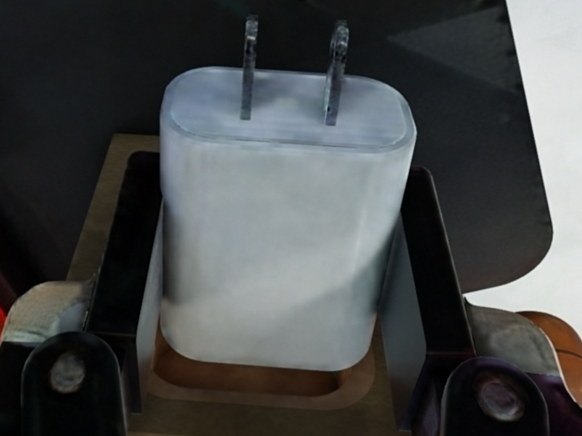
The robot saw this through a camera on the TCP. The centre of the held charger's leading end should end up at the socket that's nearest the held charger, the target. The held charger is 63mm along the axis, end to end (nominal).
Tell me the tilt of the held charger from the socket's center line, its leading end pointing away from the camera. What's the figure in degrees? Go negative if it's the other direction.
1
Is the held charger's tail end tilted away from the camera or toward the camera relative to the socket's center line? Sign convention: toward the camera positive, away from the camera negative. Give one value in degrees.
1
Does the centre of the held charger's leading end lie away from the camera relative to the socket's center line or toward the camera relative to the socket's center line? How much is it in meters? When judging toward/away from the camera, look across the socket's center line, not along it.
toward, 0.0016 m
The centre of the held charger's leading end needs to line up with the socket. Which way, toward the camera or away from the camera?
away
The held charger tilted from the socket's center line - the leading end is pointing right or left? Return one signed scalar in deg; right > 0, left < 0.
-1
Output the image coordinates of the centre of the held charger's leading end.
(264, 317)
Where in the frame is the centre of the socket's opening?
(248, 339)
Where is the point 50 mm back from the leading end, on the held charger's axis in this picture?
(288, 90)
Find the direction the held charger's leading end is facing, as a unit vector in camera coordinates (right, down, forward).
[-0.04, 0.85, 0.53]
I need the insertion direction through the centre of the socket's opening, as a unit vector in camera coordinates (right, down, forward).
[-0.03, 0.86, 0.51]
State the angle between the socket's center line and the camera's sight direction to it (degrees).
41°
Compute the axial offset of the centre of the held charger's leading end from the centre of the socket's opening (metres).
0.0083 m
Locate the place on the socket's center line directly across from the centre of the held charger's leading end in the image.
(250, 309)
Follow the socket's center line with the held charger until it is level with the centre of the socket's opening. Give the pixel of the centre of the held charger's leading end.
(262, 347)
